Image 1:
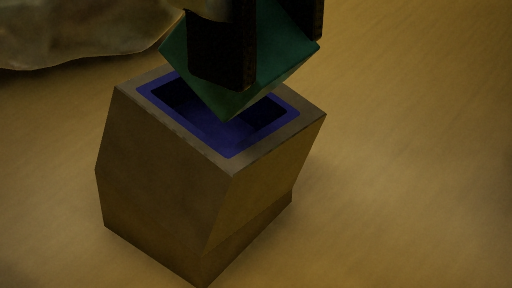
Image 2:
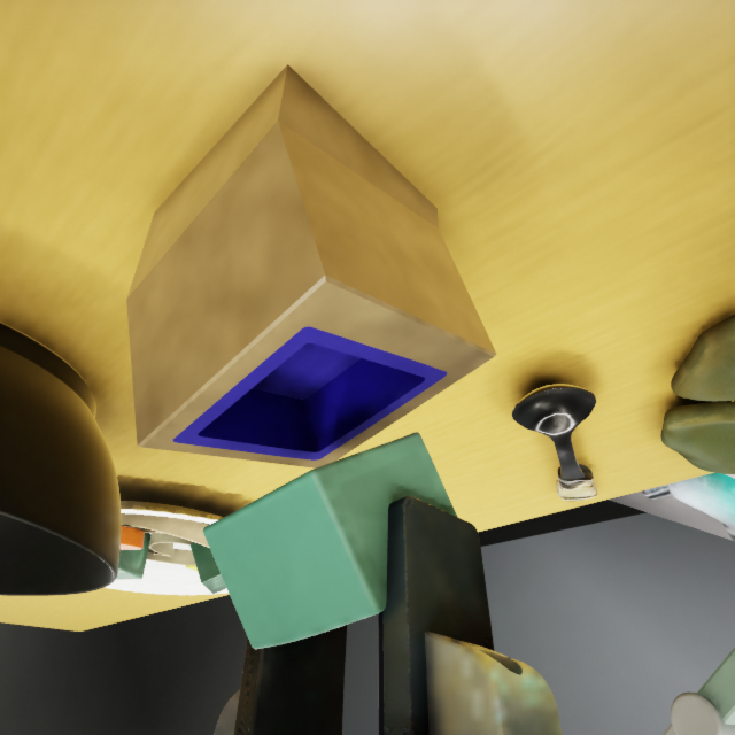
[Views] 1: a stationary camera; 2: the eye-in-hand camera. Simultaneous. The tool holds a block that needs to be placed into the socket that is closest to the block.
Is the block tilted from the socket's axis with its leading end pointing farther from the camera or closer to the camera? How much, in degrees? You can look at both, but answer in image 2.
closer, 19°
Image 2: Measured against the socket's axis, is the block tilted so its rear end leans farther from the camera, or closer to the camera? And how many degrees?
farther, 19°
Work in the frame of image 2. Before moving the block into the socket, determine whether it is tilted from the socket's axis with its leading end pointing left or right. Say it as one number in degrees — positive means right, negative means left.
-10
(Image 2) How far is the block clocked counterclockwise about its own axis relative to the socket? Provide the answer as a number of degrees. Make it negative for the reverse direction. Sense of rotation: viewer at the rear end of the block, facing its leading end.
3
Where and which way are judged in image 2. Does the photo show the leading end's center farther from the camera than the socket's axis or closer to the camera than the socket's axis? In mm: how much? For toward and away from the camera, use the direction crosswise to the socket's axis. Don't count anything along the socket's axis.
farther, 0.6 mm
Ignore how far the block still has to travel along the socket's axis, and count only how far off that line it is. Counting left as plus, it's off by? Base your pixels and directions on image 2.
4.3 mm
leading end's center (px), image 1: (221, 67)
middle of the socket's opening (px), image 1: (221, 101)
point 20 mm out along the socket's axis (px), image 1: (237, 56)
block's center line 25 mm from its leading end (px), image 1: (258, 26)
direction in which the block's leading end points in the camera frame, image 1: [-0.50, 0.45, 0.74]
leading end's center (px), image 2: (311, 475)
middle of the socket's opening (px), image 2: (315, 406)
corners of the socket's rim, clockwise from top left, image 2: (195, 435), (310, 339), (427, 379), (318, 453)
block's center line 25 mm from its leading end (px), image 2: (363, 592)
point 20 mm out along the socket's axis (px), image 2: (337, 492)
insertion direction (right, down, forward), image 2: [-0.27, -0.83, 0.50]
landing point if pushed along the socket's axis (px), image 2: (296, 412)
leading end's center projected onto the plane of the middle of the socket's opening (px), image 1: (209, 101)
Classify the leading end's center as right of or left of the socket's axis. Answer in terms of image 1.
left
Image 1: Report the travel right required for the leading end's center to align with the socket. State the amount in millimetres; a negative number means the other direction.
3.8
